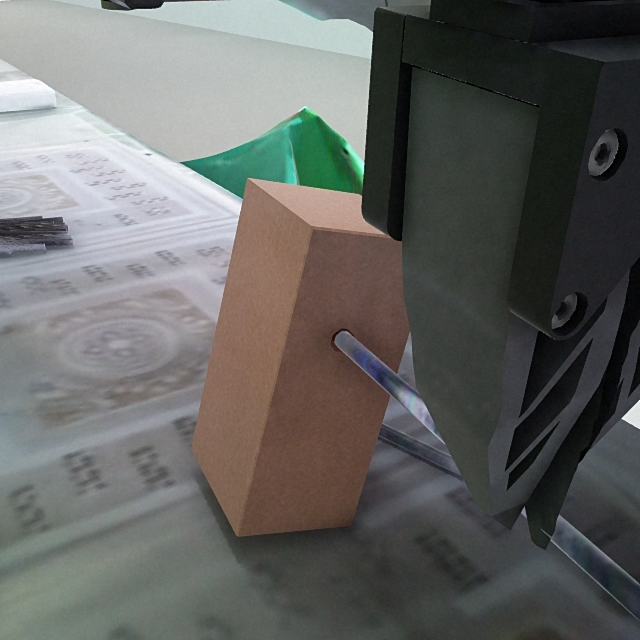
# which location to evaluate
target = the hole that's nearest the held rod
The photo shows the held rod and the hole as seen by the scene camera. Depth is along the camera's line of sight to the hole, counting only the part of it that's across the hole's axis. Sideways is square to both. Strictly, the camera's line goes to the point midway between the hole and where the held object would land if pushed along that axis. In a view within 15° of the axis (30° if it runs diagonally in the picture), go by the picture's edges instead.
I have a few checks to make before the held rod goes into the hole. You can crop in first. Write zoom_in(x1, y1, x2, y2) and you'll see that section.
zoom_in(290, 290, 410, 410)
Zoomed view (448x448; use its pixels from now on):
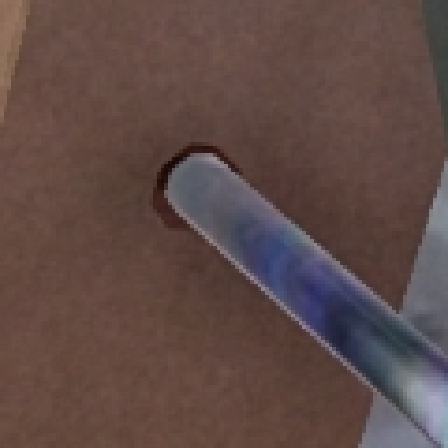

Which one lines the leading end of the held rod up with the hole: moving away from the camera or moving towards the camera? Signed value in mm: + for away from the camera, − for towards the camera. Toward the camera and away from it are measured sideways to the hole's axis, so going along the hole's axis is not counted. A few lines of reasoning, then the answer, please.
Leading end at (194, 182), hole at (196, 187)
Gap along the axis ≈ 1.6 mm
Pushed straight in, it lands at (183, 172)
Its miss has a component of 19.5 px towards the camera
Scale that way ≈ 11.1 px/mm
Offset = 19.5 / 11.1 = 1.8 mm
Final answer: 1.8

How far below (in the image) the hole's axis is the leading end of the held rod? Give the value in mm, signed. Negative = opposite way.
-0.1

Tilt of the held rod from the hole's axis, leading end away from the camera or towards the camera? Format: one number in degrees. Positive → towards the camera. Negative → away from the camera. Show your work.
If it were straight, the held rod would be seen about 38° from end-on
It's seen about 44° from end-on
Its tail end leans 44 - 38 = 6° away from the camera, so its leading end points towards the camera
Final answer: 6
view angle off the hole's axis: 38 degrees
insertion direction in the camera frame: [-0.42, -0.41, 0.81]
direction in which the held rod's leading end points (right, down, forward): [-0.50, -0.44, 0.75]
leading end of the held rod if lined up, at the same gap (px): (206, 197)
